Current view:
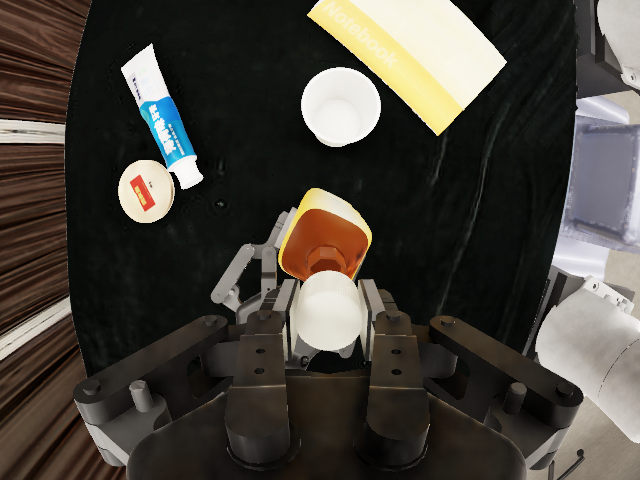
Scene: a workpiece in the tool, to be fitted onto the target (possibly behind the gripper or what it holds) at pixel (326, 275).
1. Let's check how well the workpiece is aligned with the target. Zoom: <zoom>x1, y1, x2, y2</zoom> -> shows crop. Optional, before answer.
<zoom>270, 260, 370, 360</zoom>
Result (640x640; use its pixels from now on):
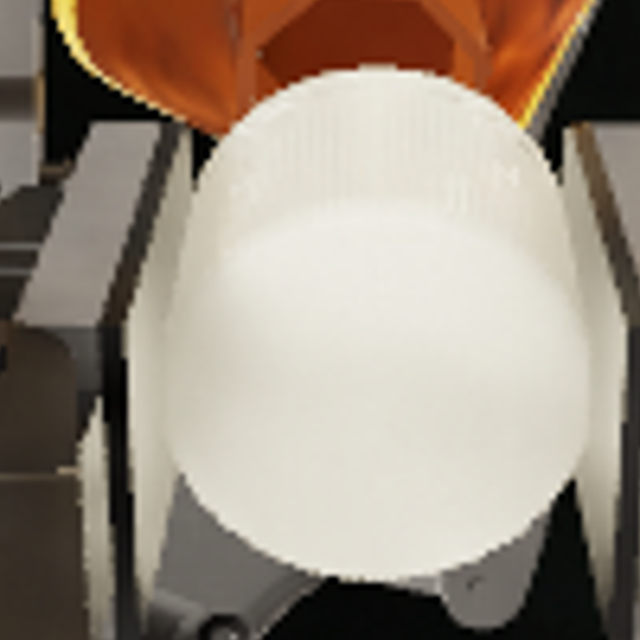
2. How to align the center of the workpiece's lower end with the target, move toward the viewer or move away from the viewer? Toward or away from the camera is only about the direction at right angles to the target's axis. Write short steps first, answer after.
Leading end at [377, 246], target at [361, 99]
Gap along the axis ≈ 25.3 mm
Pushed straight on, it lands at [369, 134]
Its miss has a component of 34.5 px away from the viewer
Scale that way ≈ 10.8 px/mm
Offset = 34.5 / 10.8 = 3.2 mm
=> toward
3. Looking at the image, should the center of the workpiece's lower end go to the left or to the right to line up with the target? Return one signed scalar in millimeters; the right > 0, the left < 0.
-0.5
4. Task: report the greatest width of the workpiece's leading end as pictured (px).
381
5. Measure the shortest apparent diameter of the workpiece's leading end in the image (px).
344
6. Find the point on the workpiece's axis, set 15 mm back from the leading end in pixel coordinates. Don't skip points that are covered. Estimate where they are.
[377, 334]
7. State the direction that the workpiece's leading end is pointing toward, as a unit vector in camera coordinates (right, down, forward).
[0.02, -0.24, 0.97]
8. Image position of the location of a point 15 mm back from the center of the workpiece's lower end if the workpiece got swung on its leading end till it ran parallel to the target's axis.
[382, 330]
